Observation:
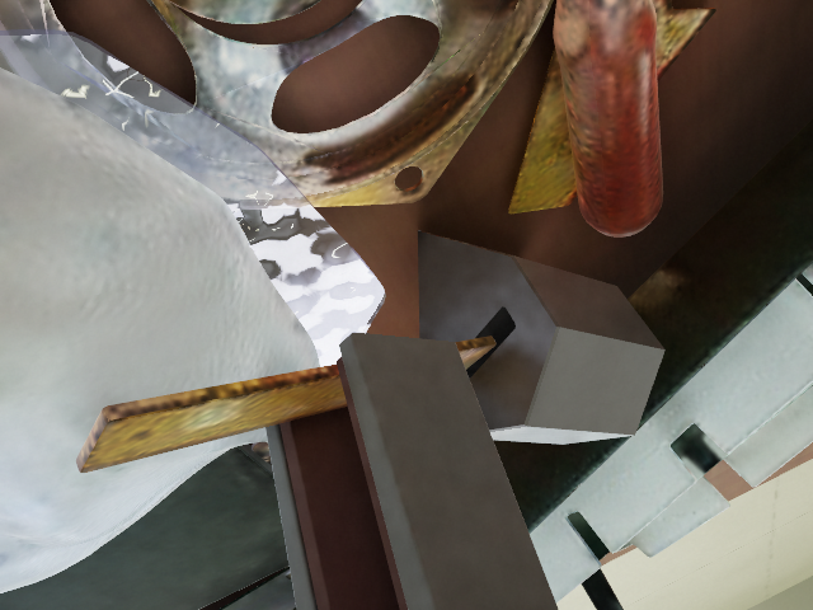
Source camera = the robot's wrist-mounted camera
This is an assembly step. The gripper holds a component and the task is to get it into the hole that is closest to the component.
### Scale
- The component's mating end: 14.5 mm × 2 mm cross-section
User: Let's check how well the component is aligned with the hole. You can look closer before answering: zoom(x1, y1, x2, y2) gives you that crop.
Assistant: zoom(210, 150, 560, 500)
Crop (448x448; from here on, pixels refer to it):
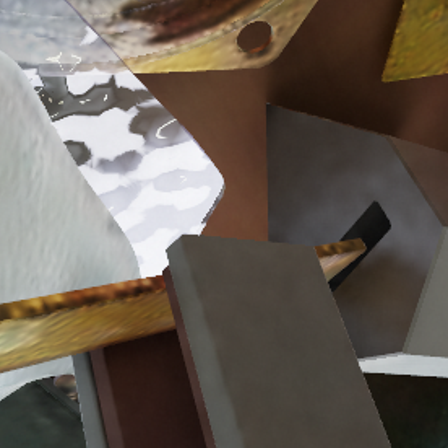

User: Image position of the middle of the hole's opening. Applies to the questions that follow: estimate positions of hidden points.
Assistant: (347, 253)

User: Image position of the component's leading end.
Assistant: (337, 266)

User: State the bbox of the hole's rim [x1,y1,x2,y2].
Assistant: [306, 198, 392, 306]

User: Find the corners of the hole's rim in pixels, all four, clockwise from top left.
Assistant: (376, 198), (392, 226), (320, 306), (306, 278)

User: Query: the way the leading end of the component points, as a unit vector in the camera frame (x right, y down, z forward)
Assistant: [0.68, -0.09, 0.72]

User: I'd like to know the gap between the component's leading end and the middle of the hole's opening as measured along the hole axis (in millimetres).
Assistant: 1.6 mm

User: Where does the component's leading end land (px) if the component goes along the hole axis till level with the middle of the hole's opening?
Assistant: (344, 267)

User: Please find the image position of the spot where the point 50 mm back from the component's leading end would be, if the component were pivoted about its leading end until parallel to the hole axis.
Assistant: (26, 217)

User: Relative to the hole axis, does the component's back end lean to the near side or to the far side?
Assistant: Near side

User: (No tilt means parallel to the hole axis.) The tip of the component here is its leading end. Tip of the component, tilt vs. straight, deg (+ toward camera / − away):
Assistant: -9.1°

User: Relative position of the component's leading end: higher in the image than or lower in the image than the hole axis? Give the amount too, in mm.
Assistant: Lower, 2.2 mm

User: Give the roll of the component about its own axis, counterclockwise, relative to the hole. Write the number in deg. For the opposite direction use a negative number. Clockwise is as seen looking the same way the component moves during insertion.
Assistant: -10.3

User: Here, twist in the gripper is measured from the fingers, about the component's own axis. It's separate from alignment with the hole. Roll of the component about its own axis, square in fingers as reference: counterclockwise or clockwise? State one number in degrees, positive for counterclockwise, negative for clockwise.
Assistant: +1.8
